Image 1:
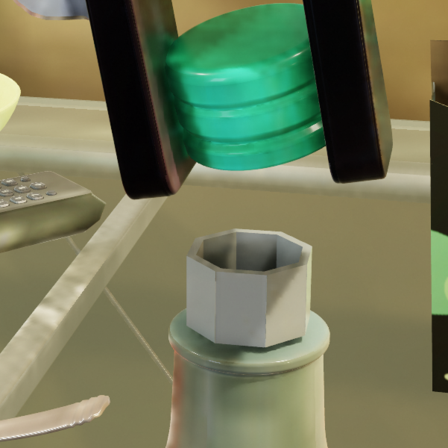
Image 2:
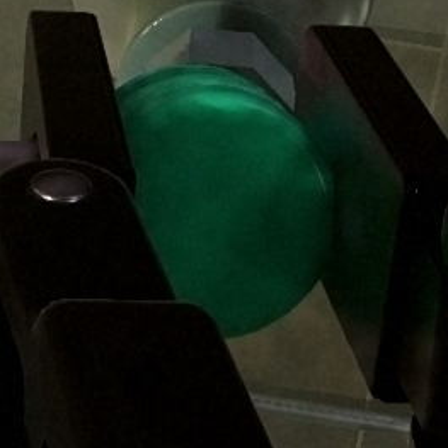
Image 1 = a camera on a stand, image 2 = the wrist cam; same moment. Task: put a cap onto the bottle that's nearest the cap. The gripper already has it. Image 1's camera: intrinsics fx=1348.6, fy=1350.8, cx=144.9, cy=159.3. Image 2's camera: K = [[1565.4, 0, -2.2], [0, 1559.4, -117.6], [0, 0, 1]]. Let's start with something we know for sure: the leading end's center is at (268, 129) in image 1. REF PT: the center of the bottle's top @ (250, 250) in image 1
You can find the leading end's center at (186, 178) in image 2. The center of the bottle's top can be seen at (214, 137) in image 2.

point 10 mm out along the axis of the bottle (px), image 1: (251, 190)
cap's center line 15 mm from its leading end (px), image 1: (246, 38)
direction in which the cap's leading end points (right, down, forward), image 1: [0.25, 0.87, 0.42]
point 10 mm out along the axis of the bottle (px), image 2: (213, 173)
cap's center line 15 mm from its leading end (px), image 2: (215, 219)
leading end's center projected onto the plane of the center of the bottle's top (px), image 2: (191, 101)
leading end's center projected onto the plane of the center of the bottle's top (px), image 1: (265, 262)
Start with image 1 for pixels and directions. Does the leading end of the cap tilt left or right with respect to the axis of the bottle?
right
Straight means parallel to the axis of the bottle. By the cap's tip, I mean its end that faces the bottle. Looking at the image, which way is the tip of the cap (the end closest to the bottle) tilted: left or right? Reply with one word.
right
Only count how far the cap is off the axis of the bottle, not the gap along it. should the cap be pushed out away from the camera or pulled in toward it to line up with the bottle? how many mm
pushed out away from the camera, 4.8 mm
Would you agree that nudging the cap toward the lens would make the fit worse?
Yes
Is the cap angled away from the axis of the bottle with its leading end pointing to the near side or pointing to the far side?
far side
